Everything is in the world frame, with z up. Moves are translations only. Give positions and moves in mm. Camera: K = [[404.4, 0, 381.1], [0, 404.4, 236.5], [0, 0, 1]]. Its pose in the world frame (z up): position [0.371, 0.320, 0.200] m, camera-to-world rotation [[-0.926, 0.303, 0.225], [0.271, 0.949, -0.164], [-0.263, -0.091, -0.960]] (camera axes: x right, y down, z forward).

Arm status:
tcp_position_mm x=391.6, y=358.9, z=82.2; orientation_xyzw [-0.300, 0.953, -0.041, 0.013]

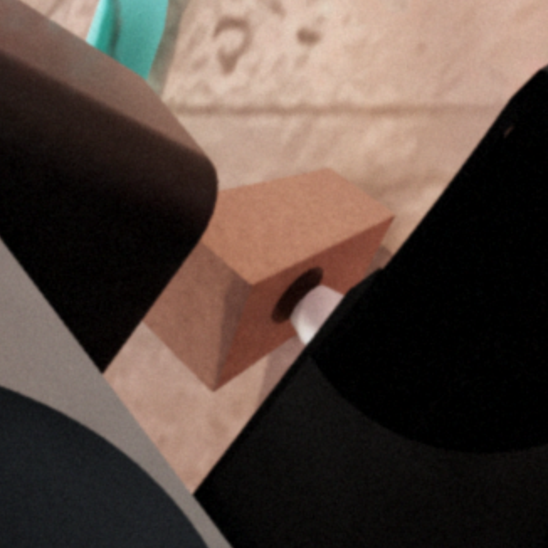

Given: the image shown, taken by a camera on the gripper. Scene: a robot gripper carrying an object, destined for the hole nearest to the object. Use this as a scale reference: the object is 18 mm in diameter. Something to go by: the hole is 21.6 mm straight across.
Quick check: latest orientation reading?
[-0.300, 0.953, -0.041, 0.013]
